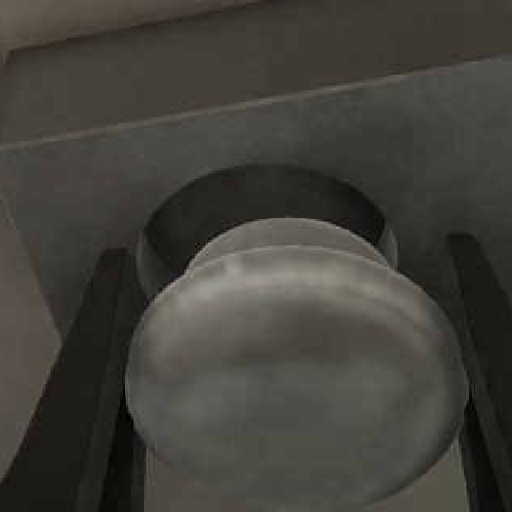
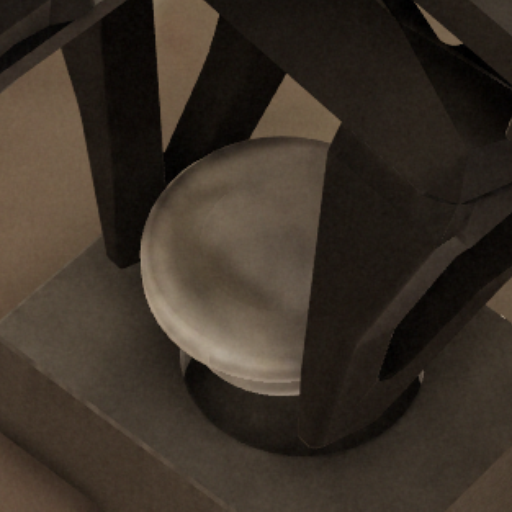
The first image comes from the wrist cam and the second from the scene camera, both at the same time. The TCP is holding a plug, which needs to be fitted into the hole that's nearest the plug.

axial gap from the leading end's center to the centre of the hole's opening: 9.7 mm
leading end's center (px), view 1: (288,306)
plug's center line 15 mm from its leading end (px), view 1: (293,388)
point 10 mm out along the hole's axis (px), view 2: (304,316)
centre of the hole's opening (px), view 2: (303,355)
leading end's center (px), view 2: (284,311)
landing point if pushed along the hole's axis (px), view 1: (284,256)
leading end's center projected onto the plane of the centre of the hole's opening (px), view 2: (283,349)
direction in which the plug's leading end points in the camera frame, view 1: [0.10, -0.48, 0.87]
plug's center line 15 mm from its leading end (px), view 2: (281,255)
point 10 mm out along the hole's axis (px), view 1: (268,316)
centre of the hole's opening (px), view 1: (265,265)
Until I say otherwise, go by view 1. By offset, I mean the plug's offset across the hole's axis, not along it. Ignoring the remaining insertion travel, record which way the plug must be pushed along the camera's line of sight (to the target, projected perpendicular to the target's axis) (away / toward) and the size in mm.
Away, 1.5 mm
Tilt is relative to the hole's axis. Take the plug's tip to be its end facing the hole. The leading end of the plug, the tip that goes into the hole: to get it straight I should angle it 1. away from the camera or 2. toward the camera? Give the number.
2
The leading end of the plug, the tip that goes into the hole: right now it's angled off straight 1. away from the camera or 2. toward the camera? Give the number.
1
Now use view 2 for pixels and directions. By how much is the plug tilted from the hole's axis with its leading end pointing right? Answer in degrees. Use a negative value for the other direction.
2
